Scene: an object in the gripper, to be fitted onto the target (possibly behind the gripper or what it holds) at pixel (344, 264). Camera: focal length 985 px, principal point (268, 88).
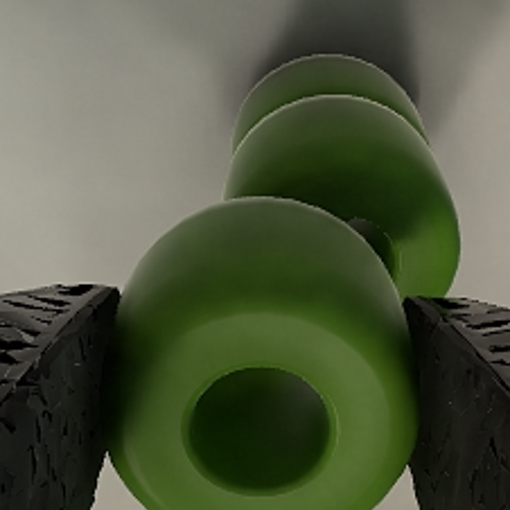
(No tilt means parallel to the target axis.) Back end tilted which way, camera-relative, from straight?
Toward the camera.
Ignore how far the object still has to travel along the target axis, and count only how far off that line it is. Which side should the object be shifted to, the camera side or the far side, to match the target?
The far side, 2.7 mm.
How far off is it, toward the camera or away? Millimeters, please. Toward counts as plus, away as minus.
+2.7 mm
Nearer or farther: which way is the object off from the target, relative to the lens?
Nearer
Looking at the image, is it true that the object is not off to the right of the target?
Yes
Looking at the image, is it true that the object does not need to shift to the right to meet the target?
No
